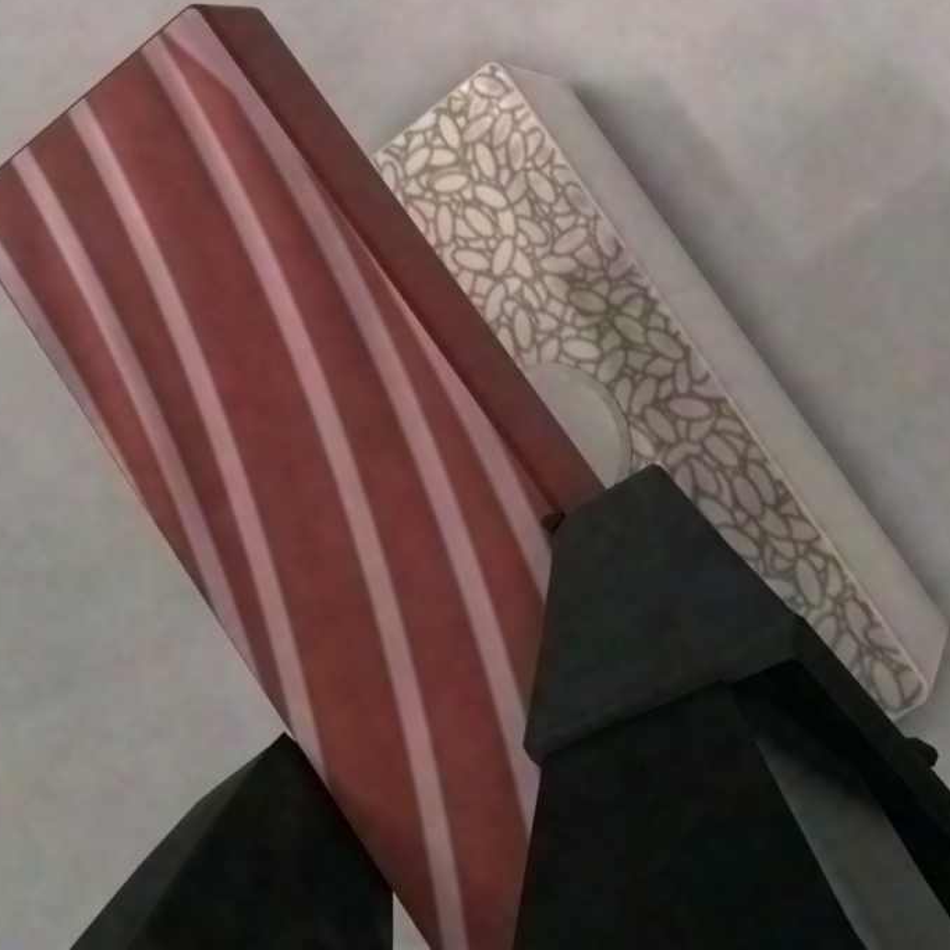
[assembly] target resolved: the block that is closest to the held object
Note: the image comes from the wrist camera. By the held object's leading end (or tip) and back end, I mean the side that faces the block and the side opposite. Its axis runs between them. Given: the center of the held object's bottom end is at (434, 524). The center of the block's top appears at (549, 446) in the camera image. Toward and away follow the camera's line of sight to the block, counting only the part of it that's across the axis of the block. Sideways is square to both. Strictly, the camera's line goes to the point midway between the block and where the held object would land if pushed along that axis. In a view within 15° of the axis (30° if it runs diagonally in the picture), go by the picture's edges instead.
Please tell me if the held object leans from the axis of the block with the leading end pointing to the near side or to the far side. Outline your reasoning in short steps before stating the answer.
Leading end at (434, 524)
10 mm back along its center line: (382, 578)
If it were straight, that would be at (367, 556)
The difference has a component of 5.9 px to the near side
At about 13.81 px/mm, that's 5.9 / 13.81 = 0.4 mm
Its back end leans asin(0.4 / 10) = 2° that way, so its leading end points to the far side
Answer: Far side
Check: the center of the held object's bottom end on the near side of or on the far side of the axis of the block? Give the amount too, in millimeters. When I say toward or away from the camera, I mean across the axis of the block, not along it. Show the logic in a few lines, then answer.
Leading end at (434, 524), block at (549, 446)
Gap along the axis ≈ 37.4 mm
Pushed straight on, it lands at (601, 445)
Its miss has a component of 48.2 px to the near side
Scale that way ≈ 9.66 px/mm
Offset = 48.2 / 9.66 = 5.0 mm
Answer: Near side, 5.0 mm
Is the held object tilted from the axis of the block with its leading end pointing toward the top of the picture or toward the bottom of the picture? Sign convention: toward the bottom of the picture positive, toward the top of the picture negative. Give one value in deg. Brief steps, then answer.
Leading end at (434, 524)
10 mm back along its center line: (382, 578)
If it were straight, that would be at (367, 556)
The difference has a component of 26.3 px toward the bottom of the picture
At about 16.6 px/mm, that's 26.3 / 16.6 = 1.6 mm
Its back end leans asin(1.6 / 10) = 9° that way, so its leading end points toward the top of the picture
Answer: -9
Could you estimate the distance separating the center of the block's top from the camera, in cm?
13.6 cm
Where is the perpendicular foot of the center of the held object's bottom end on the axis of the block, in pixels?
(367, 524)
